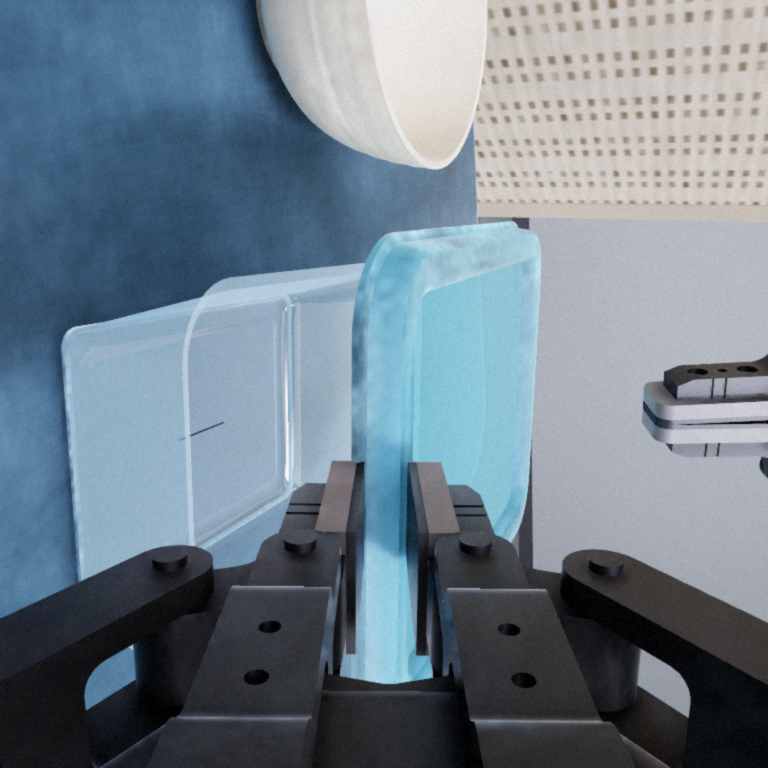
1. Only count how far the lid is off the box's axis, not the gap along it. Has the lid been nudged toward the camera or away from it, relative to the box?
Away from it
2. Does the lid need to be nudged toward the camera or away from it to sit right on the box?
Toward it
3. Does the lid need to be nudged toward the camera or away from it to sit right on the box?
Toward it
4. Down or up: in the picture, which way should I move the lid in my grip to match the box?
down
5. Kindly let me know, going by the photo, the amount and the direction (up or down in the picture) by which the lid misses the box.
Up, 12 mm
